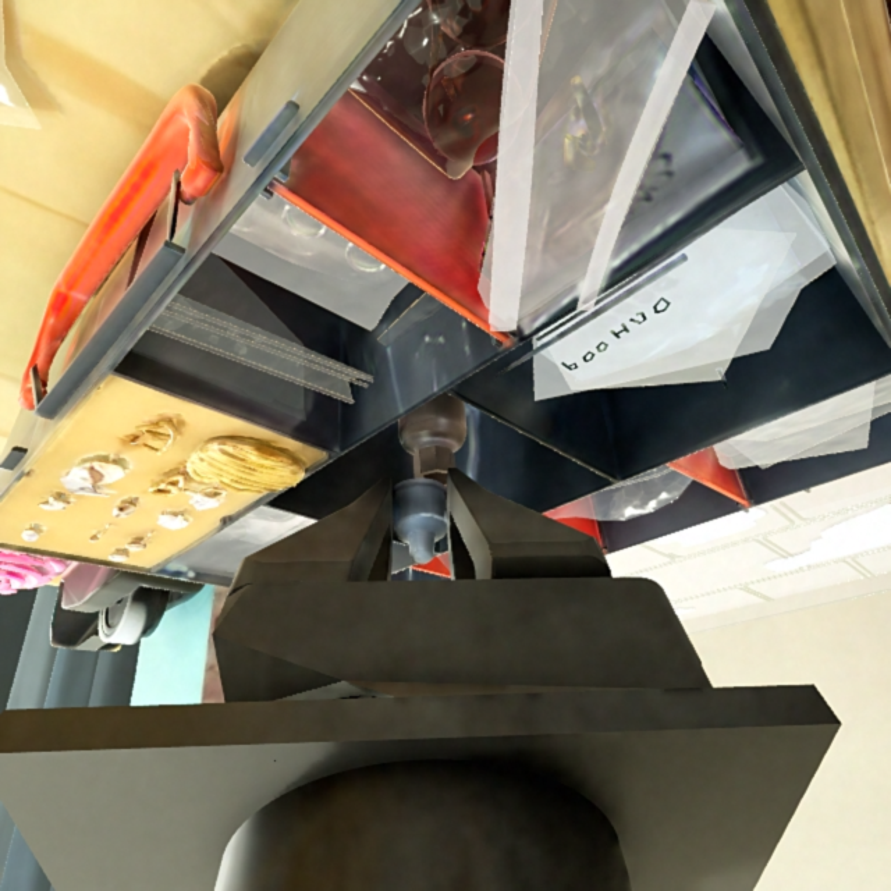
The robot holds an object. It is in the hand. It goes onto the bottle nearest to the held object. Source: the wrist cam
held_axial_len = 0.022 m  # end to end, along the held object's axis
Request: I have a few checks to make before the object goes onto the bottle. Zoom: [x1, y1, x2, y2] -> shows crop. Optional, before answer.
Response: [320, 450, 500, 630]
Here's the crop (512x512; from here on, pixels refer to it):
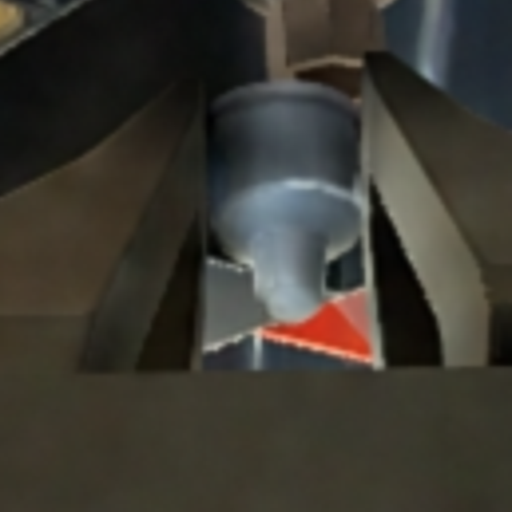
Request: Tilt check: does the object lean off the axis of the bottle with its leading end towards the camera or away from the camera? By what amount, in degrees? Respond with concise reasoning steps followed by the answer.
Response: Leading end at [280, 125]
20 mm back along its center line: [289, 295]
If it were straight, that would be at [290, 309]
The difference has a component of 11.5 px towards the camera
At about 3.46 px/mm, that's 11.5 / 3.46 = 3.3 mm
Its rear end leans asin(3.3 / 20) = 9° that way, so its leading end points away from the camera
So: away, 9°
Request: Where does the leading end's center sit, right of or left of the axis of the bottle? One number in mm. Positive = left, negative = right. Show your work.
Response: Leading end at [280, 125], bottle at [329, 84]
Gap along the axis ≈ 5.8 mm
Pushed straight on, it lands at [277, 75]
Its miss has a component of 51.3 px left
Scale that way ≈ 9.44 px/mm
Offset = 51.3 / 9.44 = 5.4 mm
So: 5.4
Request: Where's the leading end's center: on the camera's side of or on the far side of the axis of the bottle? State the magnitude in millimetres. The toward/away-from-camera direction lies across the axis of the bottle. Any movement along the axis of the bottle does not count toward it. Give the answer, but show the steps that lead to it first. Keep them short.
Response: Leading end at [280, 125], bottle at [329, 84]
Gap along the axis ≈ 5.8 mm
Pushed straight on, it lands at [277, 75]
Its miss has a component of 12.3 px towards the camera
Scale that way ≈ 4.23 px/mm
Offset = 12.3 / 4.23 = 2.9 mm
So: camera's side, 2.9 mm
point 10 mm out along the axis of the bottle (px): [335, 169]
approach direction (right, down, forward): [-0.07, -0.87, 0.50]
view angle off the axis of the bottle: 63°
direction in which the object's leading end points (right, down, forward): [-0.07, -0.77, 0.63]
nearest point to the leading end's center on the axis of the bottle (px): [333, 133]
